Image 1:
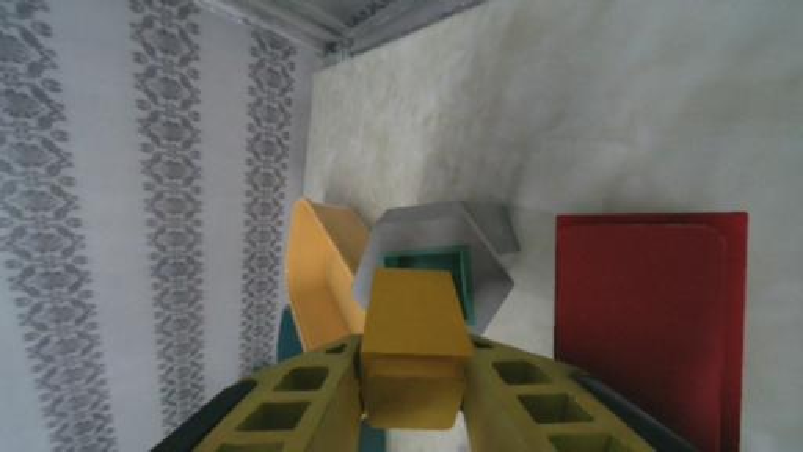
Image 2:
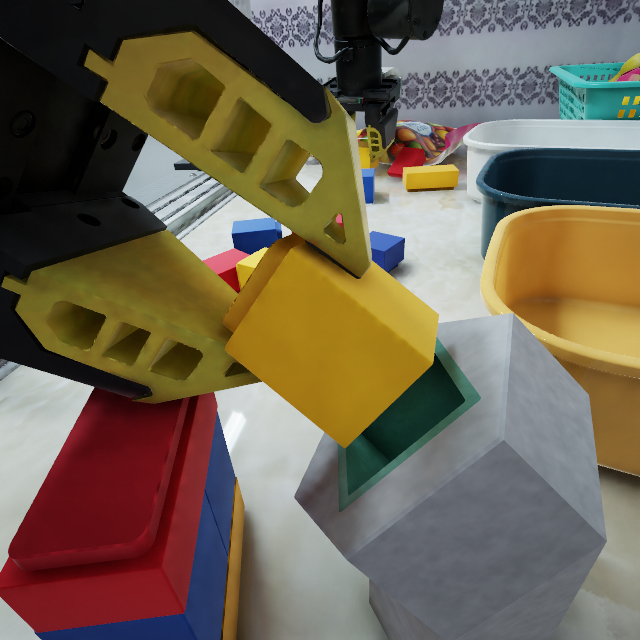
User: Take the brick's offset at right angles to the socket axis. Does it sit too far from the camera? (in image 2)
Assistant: No.
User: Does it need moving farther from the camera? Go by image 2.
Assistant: Yes.
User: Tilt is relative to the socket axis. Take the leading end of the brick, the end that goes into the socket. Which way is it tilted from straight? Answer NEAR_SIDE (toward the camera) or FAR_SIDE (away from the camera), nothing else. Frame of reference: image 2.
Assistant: NEAR_SIDE
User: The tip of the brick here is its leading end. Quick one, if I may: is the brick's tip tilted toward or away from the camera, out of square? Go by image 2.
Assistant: Toward
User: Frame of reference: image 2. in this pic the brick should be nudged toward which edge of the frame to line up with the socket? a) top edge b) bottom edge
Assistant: b
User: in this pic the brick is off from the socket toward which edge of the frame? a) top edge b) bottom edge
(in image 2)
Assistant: a
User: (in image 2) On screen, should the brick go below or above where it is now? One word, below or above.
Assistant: below
